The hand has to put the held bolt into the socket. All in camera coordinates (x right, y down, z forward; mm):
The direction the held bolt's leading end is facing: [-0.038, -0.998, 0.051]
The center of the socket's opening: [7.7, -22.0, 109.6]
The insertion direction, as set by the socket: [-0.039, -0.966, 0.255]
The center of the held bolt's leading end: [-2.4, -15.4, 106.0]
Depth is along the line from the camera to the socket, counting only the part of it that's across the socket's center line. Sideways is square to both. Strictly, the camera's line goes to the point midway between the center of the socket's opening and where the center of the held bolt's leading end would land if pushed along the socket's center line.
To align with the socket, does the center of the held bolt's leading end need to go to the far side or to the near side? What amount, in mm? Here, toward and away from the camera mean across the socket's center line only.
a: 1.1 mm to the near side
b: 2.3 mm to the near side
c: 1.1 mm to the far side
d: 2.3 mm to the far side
d
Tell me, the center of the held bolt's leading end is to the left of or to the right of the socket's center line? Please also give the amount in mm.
Left, 10.3 mm
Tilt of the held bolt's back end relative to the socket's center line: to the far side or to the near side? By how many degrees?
Far side, 12°
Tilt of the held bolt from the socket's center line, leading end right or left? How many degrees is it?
Right, 1°
